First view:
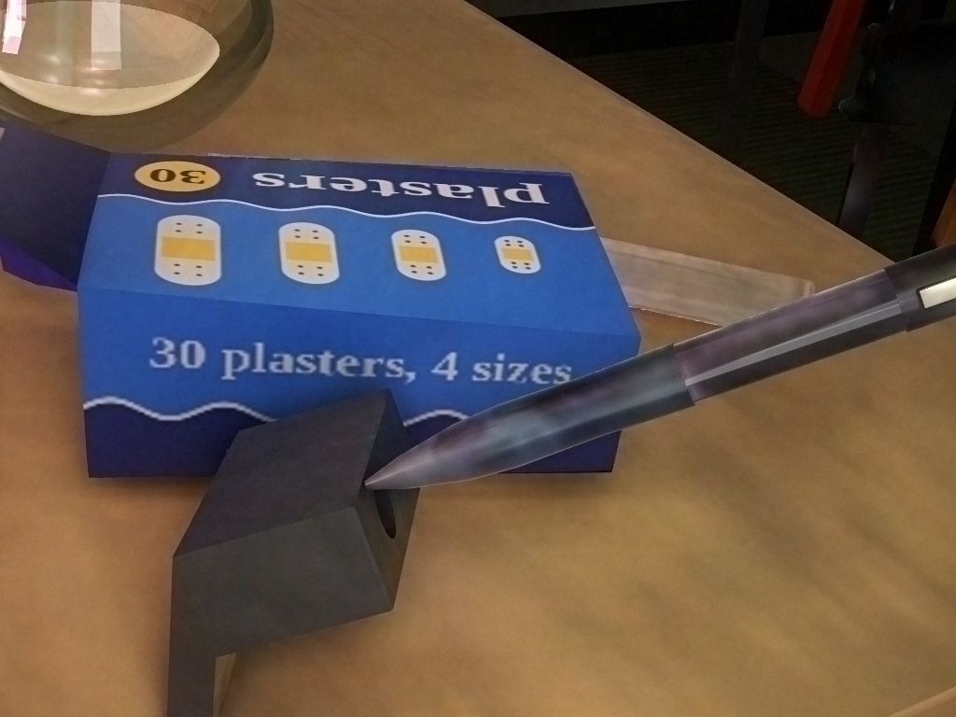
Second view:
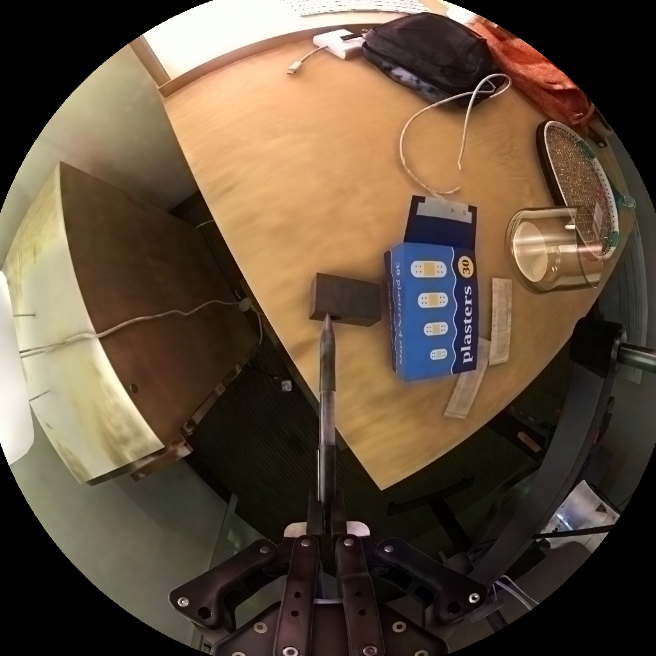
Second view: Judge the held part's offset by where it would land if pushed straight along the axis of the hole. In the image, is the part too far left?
Yes
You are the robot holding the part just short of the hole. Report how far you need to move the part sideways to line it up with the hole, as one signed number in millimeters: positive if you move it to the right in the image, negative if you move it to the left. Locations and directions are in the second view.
+4.7 mm
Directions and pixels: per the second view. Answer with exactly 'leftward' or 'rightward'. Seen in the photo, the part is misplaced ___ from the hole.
leftward
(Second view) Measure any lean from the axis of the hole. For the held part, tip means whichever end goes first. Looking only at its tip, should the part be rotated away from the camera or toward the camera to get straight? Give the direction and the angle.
Toward the camera, 3.6°
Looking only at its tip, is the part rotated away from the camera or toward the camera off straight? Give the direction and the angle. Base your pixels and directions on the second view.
Away from the camera, 3.6°
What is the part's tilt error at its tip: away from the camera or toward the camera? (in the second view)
The tip is off by 3.6° away from the camera.
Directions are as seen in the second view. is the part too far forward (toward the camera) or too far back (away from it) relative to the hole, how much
too far forward, 9.4 mm
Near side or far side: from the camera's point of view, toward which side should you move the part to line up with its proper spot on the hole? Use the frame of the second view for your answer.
Far side
